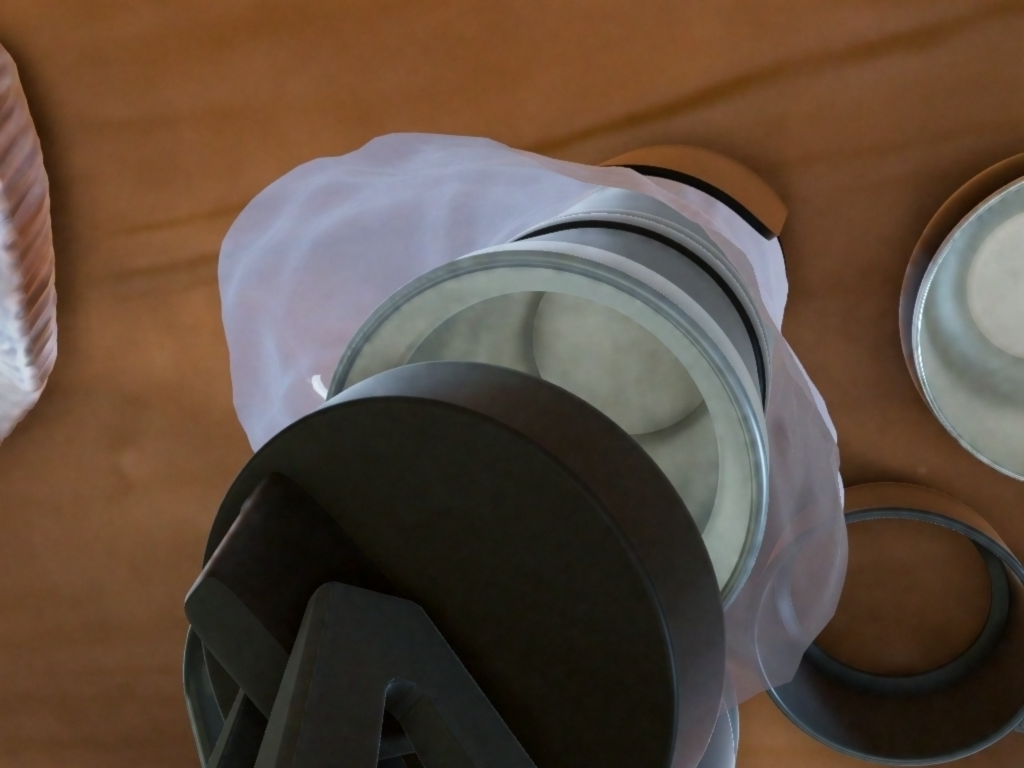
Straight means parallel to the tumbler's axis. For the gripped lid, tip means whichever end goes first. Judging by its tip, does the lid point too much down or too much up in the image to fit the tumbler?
down
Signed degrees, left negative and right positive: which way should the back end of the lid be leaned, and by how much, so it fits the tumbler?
+8.0°
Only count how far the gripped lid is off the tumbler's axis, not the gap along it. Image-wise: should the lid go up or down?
Up
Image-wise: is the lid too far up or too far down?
Too far down
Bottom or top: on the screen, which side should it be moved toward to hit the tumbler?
top
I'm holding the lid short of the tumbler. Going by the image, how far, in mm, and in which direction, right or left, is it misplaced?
5.2 mm, left
